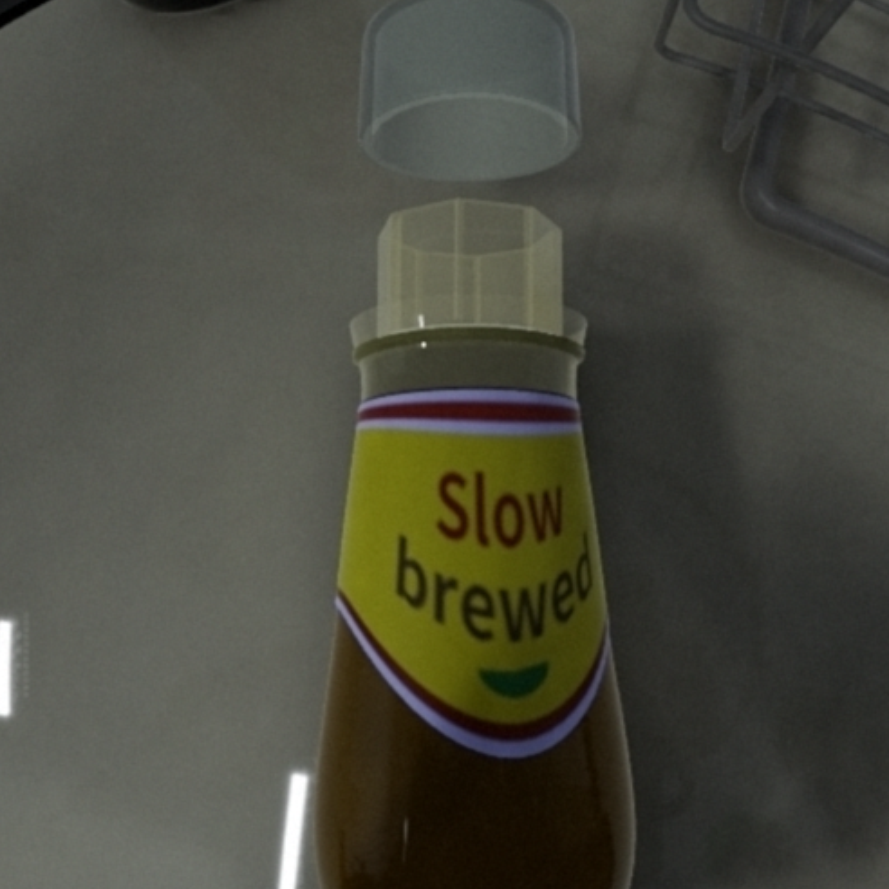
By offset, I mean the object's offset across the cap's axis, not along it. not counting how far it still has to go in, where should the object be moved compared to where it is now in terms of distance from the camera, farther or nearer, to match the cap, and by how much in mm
nearer, 2.9 mm

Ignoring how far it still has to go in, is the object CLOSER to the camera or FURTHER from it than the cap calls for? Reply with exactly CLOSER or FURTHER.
FURTHER

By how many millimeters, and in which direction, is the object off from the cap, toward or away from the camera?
2.9 mm away from the camera
